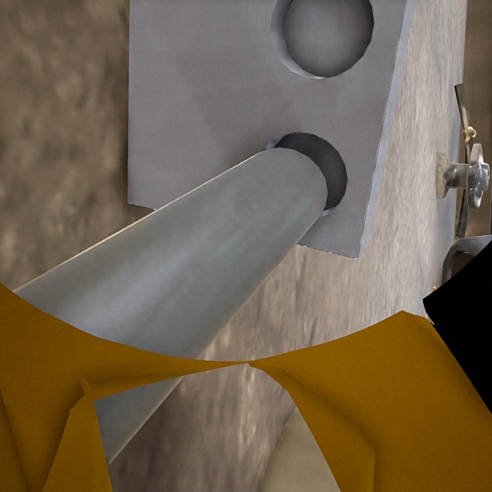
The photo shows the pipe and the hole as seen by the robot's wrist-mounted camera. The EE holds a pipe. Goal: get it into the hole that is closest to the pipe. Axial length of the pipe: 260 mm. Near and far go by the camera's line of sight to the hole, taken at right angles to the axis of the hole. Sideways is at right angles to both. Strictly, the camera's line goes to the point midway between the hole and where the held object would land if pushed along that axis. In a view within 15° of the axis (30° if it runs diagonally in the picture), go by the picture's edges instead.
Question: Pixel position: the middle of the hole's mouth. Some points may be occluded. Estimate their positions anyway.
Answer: [299, 177]
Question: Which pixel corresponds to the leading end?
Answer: [283, 189]
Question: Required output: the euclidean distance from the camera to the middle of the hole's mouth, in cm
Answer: 15.5 cm
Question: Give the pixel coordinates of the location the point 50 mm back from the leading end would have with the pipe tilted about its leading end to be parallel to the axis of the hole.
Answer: [200, 238]
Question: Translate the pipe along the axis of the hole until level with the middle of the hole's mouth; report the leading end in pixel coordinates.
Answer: [285, 188]
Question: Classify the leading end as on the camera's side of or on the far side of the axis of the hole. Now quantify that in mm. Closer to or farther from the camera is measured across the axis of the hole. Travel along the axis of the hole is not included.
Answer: far side, 6 mm
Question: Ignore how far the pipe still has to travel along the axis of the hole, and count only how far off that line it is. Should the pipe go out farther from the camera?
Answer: No
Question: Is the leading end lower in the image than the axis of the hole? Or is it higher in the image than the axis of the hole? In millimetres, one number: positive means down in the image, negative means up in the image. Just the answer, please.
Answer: 1
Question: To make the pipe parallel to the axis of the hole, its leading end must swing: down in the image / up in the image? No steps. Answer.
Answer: down
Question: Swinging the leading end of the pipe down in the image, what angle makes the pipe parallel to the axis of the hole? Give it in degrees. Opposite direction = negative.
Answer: 3
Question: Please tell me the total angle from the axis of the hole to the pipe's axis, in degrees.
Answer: 3°
